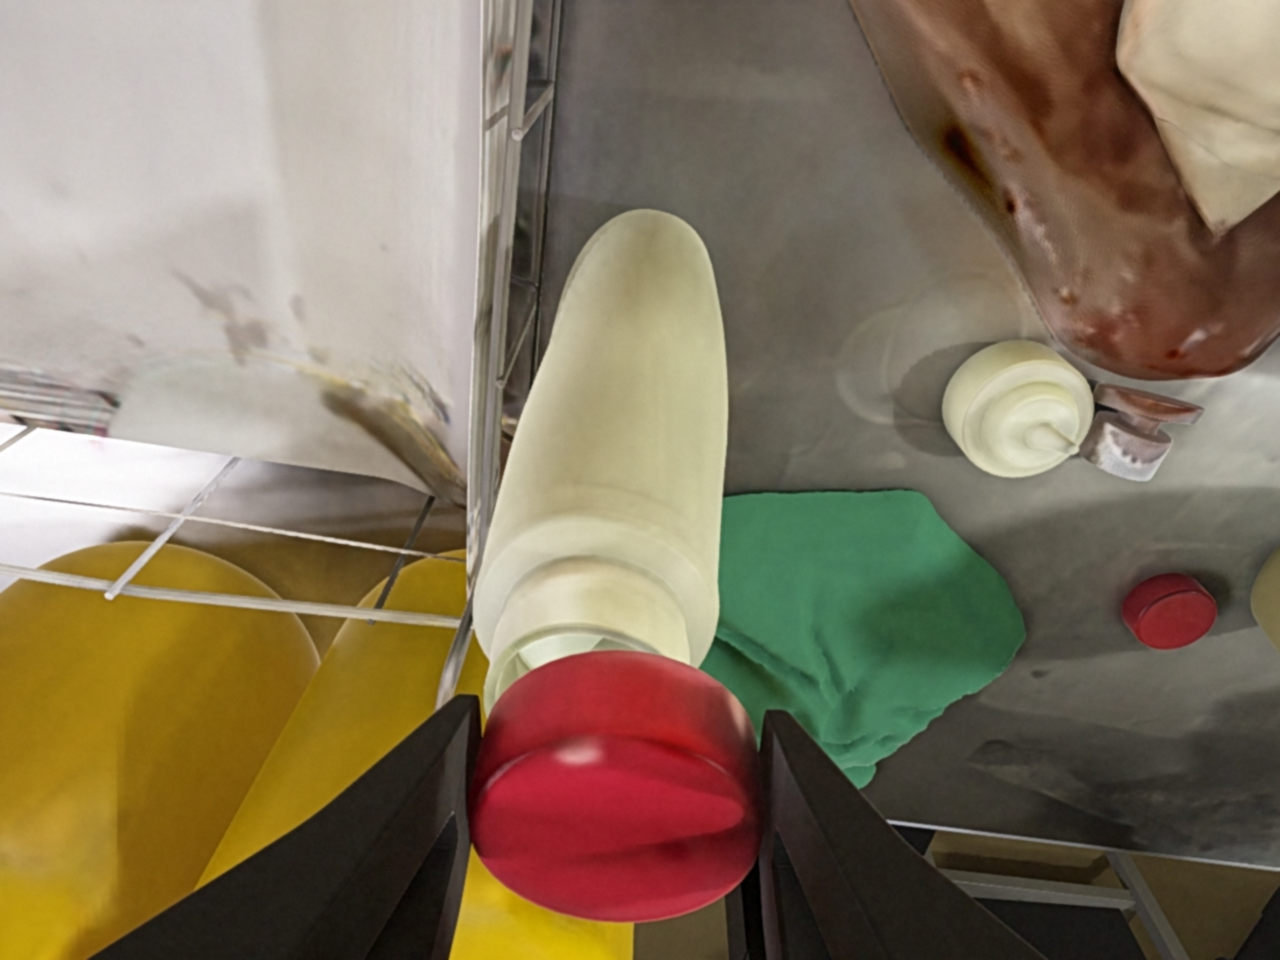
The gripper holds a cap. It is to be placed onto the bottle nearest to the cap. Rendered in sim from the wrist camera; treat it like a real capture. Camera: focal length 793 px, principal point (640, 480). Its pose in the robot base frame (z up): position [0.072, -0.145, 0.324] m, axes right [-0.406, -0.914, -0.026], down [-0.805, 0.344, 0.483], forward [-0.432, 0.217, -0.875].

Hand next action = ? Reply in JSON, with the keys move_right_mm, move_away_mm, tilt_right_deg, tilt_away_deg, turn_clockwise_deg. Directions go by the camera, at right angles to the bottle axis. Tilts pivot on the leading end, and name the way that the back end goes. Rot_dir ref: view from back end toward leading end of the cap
{"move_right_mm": -6.0, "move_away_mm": 6.4, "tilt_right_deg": 0, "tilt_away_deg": -1, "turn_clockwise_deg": 0}
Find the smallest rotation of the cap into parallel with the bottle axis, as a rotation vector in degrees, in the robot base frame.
[1, 1, 0]
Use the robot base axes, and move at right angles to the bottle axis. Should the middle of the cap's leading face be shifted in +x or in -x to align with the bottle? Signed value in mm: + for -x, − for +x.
2.7
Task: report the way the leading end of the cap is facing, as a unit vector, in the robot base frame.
[0.01, -0.01, -1.00]
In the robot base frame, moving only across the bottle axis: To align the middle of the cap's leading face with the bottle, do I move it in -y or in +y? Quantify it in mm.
8.3 mm +y
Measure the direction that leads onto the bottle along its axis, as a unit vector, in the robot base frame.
[0.00, 0.00, -1.00]
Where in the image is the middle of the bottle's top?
(584, 705)
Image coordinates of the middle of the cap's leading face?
(620, 752)
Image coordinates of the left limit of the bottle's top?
(481, 696)
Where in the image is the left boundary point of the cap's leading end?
(483, 740)
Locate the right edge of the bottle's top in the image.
(687, 714)
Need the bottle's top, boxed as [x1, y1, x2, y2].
[481, 624, 687, 776]
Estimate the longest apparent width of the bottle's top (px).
205
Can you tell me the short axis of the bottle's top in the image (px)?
151
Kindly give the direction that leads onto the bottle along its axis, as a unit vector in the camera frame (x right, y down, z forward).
[0.03, -0.48, 0.88]
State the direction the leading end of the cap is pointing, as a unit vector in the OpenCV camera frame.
[0.03, -0.50, 0.87]
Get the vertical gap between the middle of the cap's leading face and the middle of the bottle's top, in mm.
14.7
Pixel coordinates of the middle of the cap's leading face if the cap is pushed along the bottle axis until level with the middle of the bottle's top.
(624, 678)
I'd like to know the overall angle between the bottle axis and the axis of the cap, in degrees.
1
